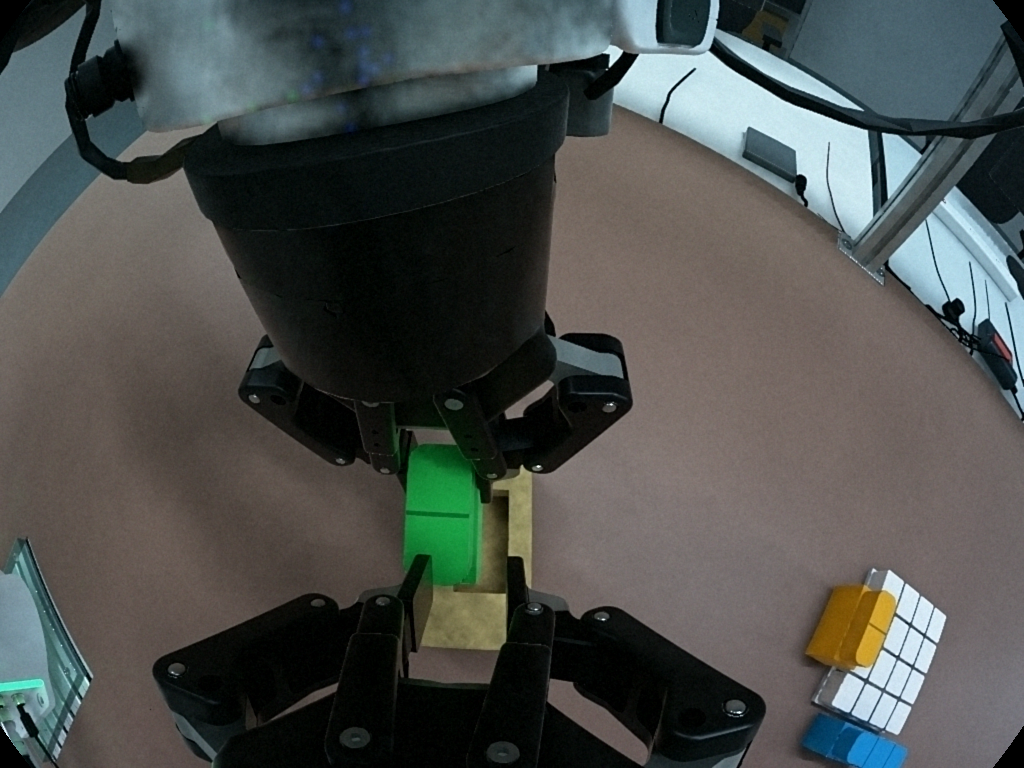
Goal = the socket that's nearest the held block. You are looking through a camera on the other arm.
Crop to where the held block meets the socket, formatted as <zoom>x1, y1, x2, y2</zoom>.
<zoom>350, 420, 610, 680</zoom>
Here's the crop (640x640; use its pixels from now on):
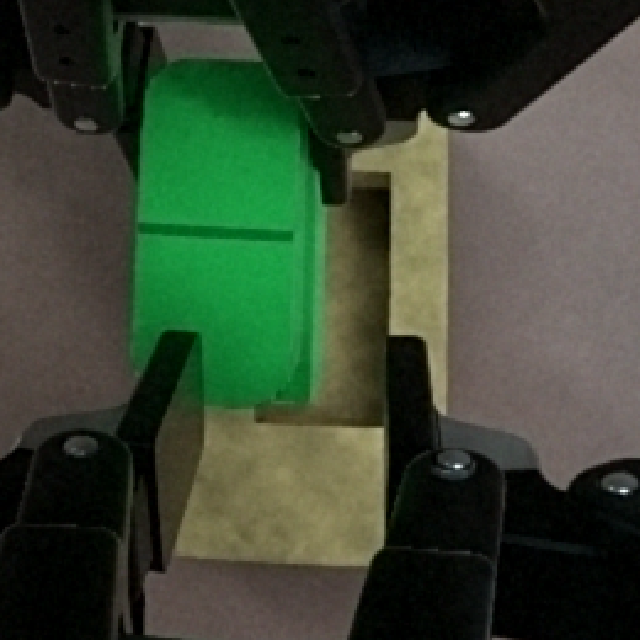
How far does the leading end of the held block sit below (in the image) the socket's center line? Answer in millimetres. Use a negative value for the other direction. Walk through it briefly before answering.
Leading end at (254, 233), socket at (323, 297)
Gap along the axis ≈ 28.7 mm
Pushed straight in, it lands at (267, 244)
Its miss has a component of 51.7 px up in the image
Scale that way ≈ 4.03 px/mm
Offset = 51.7 / 4.03 = 12.8 mm
So: -12.8
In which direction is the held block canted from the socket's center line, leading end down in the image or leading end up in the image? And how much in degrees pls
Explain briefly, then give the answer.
Leading end at (254, 233)
50 mm back along its center line: (220, 232)
If it were straight, that would be at (221, 205)
The difference has a component of 27.0 px down in the image
At about 5.71 px/mm, that's 27.0 / 5.71 = 4.7 mm
Its rear end leans asin(4.7 / 50) = 5° that way, so its leading end points up in the image
So: Up, 5°
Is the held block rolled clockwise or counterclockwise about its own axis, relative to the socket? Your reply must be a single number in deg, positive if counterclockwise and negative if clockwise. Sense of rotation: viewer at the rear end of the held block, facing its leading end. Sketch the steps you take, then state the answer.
Across its leading end, its midline runs from (249, 374) to (259, 92)
Matched to the socket, that would run from (250, 374) to (258, 92)
So it's rolled about 0°
So: 0
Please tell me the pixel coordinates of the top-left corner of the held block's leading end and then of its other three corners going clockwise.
(190, 89), (330, 94), (322, 378), (178, 369)
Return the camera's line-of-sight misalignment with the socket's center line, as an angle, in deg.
3°
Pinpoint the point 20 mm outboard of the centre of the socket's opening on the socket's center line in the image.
(319, 294)
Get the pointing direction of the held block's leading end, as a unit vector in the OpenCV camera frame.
[-0.02, 0.30, 0.95]
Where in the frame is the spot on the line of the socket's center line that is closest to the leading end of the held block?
(317, 293)
